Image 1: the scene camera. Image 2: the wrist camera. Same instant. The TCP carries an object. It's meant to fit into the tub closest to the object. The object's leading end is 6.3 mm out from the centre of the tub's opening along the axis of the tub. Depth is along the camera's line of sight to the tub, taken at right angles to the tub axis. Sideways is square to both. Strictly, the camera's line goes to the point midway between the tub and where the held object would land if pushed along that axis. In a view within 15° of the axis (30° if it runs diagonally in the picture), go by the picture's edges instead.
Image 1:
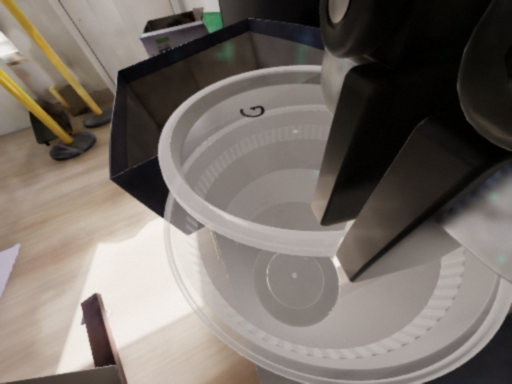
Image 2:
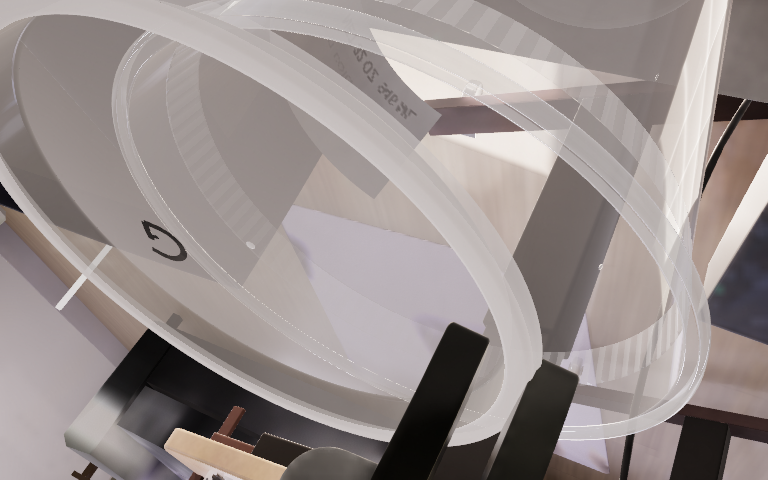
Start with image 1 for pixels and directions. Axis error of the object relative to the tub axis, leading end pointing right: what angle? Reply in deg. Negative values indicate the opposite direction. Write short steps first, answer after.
Leading end at [295, 132]
10 mm back along its center line: [297, 111]
If it were straight, that would be at [296, 111]
The difference has a component of 1.4 px right
At about 2.47 px/mm, that's 1.4 / 2.47 = 0.6 mm
Its tail end leans asin(0.6 / 10) = 3° that way, so its leading end points left
Answer: -3
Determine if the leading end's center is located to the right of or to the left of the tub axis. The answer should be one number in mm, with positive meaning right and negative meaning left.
-6.5
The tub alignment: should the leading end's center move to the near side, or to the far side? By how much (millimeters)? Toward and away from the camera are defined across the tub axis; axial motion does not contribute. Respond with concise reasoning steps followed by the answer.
Image 1: leading end at [295, 132], tub at [307, 179]
Image 2: leading end at [252, 243], tub at [376, 276]
Let g be the gap along the axis, d the offset away from image 1's camera, and s the offset to the right in image 1
s ≈ -6.5 mm
In image 1 it looks 20.8 mm out along the axis: 0.68 g + 0.73 d + 0.05 s = 20.8
In image 2 it looks 6.8 mm out along the axis: 0.9 g - 0.07 d - 0.44 s = 6.8
Solving: g = 6.2 mm, d = 23.2 mm
Answer: near side, 23.2 mm
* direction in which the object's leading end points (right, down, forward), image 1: [0.07, 0.62, 0.78]
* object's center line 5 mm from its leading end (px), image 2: [237, 262]
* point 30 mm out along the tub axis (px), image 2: [295, 411]
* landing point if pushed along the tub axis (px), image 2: [269, 219]
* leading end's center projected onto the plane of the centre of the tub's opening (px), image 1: [295, 143]
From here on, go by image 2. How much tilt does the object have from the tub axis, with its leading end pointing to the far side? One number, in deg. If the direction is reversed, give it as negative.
3
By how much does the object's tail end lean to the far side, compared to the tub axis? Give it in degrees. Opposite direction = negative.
-3
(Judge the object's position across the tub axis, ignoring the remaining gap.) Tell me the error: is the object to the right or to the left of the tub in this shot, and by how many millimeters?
To the left, 23.3 millimeters
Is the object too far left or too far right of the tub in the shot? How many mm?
Left, 23.3 mm
